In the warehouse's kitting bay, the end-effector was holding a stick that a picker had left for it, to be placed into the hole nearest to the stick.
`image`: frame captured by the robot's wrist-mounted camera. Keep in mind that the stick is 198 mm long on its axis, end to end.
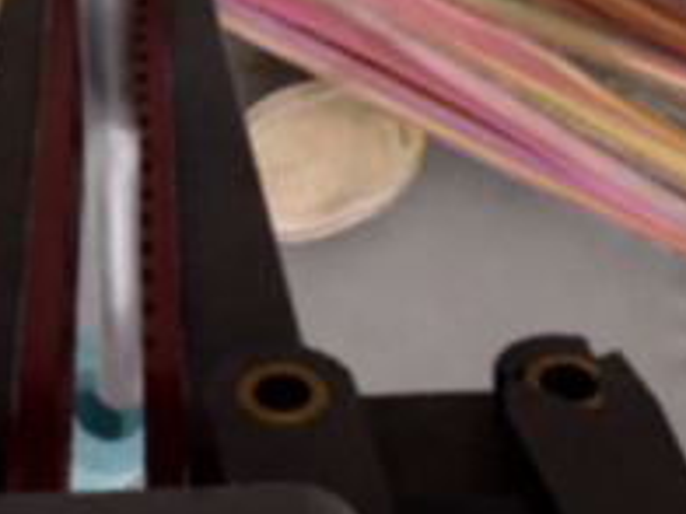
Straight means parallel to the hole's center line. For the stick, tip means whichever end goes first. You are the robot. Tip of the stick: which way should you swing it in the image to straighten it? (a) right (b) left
b
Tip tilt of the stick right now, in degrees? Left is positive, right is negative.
-10.0°
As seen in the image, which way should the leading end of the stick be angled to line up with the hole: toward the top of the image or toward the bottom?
top
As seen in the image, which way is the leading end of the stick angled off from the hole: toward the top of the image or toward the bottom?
bottom
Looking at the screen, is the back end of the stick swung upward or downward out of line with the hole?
upward
